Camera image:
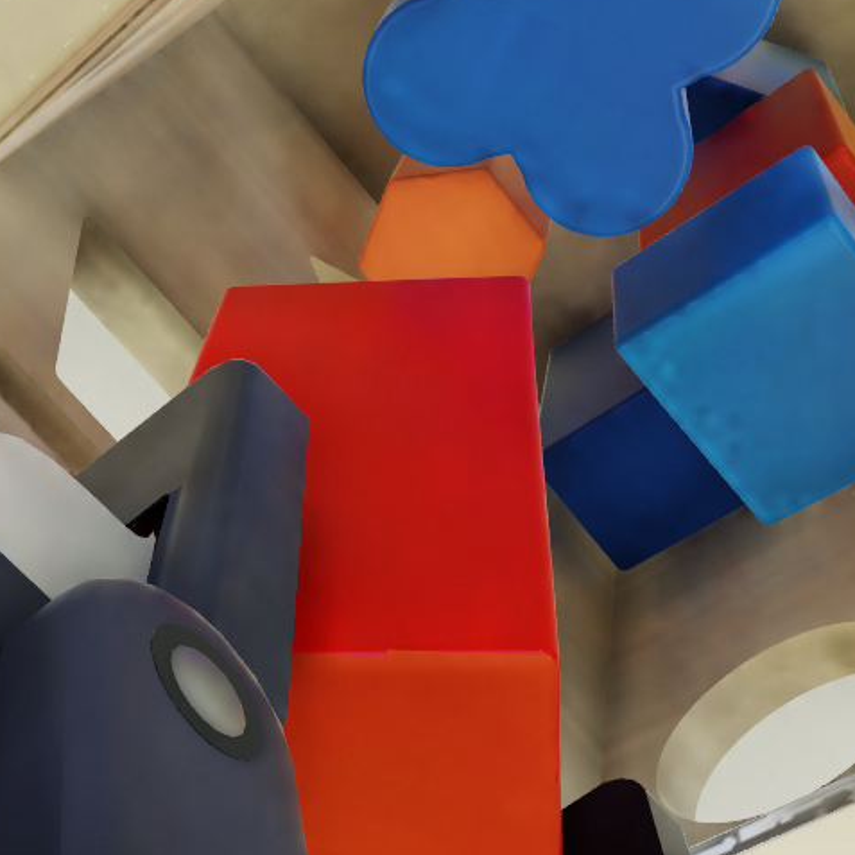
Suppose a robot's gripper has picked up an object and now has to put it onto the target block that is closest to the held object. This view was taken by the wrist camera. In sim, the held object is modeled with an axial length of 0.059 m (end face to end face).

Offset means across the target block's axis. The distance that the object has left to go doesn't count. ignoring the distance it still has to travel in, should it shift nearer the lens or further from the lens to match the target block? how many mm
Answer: further from the lens, 9.0 mm
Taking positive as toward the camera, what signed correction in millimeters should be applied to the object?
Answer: -9.0 mm
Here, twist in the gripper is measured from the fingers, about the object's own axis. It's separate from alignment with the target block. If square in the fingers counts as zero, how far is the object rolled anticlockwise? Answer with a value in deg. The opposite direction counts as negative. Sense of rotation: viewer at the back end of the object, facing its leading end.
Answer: -36
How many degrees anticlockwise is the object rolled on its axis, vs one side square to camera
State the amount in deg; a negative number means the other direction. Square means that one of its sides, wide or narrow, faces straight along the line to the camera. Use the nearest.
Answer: +12
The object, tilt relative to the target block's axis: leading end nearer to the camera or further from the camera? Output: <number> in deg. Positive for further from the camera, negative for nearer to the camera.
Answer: +2
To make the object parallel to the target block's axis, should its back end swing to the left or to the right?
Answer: Left
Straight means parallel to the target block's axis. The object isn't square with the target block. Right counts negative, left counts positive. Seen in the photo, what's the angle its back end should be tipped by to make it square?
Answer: 5°
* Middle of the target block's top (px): [449, 256]
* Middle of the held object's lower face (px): [387, 413]
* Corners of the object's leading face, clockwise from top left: [224, 283], [533, 270], [538, 534], [257, 539]
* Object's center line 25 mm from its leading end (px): [366, 545]
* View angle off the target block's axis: 22°
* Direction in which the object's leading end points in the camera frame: [0.09, -0.48, 0.88]
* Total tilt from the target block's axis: 6°
